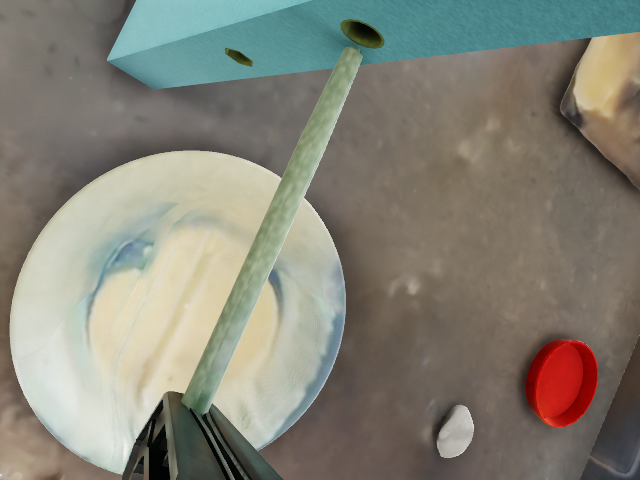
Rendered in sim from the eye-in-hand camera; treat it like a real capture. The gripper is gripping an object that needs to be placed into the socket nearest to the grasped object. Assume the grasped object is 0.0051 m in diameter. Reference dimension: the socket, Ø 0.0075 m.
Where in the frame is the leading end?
x=355, y=48

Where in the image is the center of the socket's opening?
x=362, y=34

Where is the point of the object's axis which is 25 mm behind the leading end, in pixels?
x=302, y=166

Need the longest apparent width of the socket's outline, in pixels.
42

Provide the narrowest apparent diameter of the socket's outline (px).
20

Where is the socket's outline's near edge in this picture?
x=366, y=25

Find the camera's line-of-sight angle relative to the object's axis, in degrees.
66

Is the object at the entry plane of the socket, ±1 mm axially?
Yes

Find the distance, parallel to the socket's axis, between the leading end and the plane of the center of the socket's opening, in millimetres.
0.3 mm

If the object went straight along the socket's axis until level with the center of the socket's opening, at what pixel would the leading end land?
x=355, y=47

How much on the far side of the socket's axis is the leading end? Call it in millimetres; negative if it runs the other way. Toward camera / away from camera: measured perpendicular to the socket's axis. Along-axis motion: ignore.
6.0

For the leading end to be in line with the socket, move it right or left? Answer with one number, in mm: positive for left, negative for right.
-0.1

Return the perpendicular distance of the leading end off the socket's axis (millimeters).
6.0
